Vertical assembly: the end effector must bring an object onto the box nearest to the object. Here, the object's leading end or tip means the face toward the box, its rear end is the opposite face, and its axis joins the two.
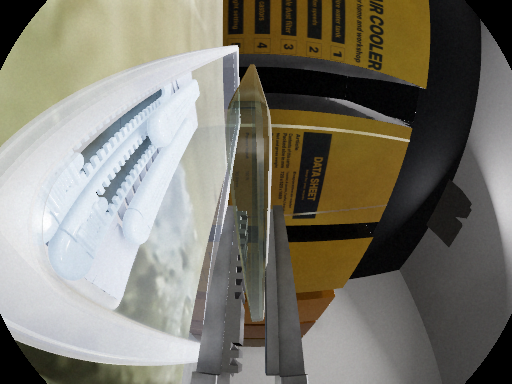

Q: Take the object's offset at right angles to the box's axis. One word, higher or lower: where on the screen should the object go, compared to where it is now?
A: higher

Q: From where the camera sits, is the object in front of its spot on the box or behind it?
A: behind

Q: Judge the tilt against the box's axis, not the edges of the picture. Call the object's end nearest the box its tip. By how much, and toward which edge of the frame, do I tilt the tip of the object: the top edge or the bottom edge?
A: 2° toward the top edge
